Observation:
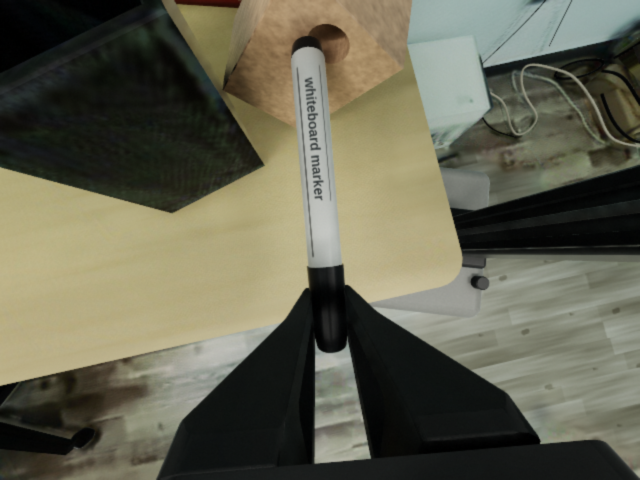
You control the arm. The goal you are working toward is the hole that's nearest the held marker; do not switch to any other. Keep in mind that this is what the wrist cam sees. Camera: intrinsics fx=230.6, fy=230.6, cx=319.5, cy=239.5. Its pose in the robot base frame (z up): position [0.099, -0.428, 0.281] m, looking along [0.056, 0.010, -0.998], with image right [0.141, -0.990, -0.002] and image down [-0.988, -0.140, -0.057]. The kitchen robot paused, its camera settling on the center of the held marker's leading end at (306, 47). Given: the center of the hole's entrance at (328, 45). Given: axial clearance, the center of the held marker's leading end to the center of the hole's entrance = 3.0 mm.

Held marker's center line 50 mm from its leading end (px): (315, 152)
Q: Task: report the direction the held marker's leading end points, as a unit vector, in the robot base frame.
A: [0.97, 0.22, 0.06]
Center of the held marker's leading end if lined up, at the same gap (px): (327, 51)
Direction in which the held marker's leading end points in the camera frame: [-0.08, -1.00, 0.00]
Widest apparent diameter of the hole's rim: 45 px
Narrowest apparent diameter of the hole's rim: 39 px
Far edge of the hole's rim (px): (324, 63)
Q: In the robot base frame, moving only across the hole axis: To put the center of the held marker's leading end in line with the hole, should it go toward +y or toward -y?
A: -y
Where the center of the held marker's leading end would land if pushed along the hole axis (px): (307, 41)
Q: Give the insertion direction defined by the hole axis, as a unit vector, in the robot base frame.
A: [1.00, 0.00, 0.00]
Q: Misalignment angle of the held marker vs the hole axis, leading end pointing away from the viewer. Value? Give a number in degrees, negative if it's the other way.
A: -1
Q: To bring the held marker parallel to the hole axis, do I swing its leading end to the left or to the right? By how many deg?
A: Right, 13 deg
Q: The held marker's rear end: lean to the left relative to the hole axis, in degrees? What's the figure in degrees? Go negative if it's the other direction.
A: -13
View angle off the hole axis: 47 deg
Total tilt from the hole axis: 13 deg
